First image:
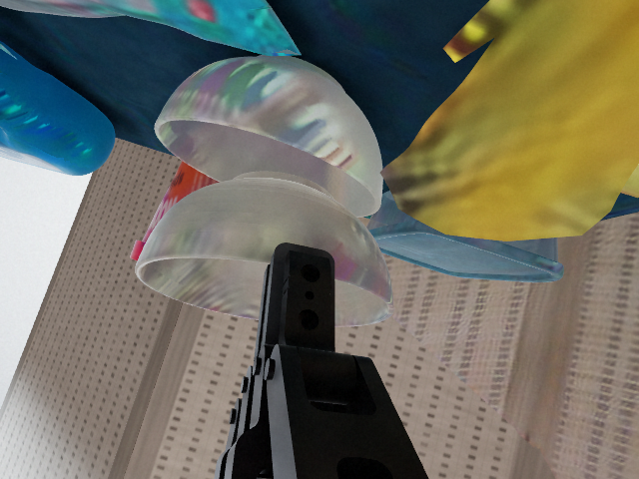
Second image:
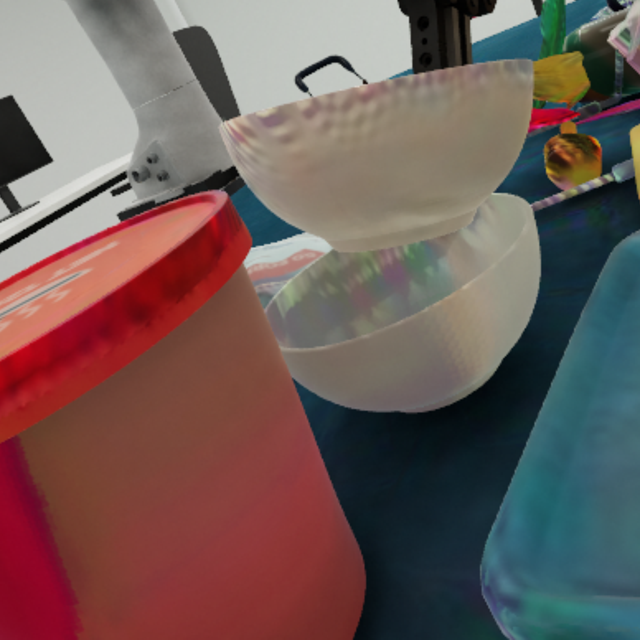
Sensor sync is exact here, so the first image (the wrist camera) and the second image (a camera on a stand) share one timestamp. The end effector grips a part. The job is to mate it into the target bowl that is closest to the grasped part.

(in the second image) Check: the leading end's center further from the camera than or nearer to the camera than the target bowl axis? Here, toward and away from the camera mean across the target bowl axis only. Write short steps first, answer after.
The second image: leading end at (403, 236), target bowl at (389, 263)
The first image: leading end at (283, 198), target bowl at (270, 176)
Let g be the gap along the axis, d the offset away from the second image's camera, and s the offset to the right in the second image
s ≈ 9.8 mm
In the second image it looks 7.5 mm out along the axis: 0.95 g + 0.32 d - 0.01 s = 7.5
In the first image it looks 10.5 mm across the axis (right is positive): -0.56 d + 0.83 s = 10.5
Solving: g = 9.4 mm, d = -4.2 mm
Answer: Nearer

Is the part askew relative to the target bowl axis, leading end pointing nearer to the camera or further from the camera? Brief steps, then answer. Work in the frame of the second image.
If it were straight, the part would be seen about 73° from end-on
It's seen about 83° from end-on
Its tail end leans 83 - 73 = 10° further from the camera, so its leading end points nearer to the camera
Answer: Nearer
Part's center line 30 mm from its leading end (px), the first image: (273, 250)
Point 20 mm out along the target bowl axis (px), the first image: (258, 211)
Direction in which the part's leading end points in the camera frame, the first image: [0.14, -0.92, 0.38]
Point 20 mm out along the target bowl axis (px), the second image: (368, 221)
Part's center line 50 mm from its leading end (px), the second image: (374, 111)
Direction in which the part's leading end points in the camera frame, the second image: [0.22, 0.96, 0.14]
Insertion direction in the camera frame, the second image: [0.41, 0.86, 0.31]
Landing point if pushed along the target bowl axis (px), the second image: (413, 256)
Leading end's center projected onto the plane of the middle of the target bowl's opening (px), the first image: (289, 182)
